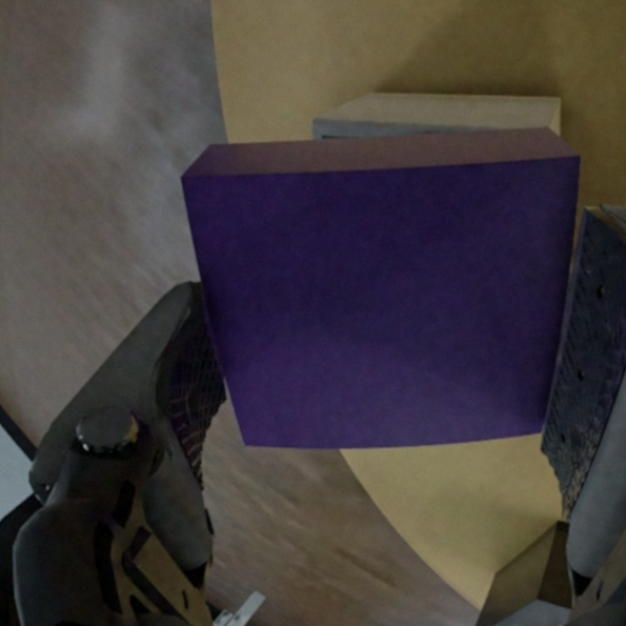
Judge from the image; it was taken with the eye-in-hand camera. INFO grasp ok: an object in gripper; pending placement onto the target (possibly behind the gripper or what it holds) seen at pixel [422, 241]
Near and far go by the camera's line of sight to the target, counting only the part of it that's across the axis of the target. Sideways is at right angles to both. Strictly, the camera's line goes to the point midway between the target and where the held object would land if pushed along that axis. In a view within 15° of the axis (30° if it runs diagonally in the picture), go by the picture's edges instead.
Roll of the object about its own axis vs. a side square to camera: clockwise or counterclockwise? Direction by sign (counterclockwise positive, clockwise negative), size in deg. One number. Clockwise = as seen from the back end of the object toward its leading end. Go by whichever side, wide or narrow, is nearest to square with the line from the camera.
1
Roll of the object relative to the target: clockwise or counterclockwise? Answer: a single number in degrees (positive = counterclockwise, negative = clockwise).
-1
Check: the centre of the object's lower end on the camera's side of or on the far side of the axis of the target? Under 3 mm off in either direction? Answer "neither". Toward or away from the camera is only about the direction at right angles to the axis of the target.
neither
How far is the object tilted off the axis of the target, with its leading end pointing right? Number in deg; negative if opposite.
-21
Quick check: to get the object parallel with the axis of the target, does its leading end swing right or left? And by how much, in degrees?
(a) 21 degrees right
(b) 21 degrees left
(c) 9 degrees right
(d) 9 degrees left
a
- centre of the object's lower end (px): (386, 285)
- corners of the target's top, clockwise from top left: (308, 121), (545, 132), (531, 352), (328, 316)
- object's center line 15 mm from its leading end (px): (387, 328)
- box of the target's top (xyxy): [308, 121, 545, 352]
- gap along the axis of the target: 21 mm
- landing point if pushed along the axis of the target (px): (420, 242)
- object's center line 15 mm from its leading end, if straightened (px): (355, 323)
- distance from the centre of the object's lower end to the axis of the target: 1 mm
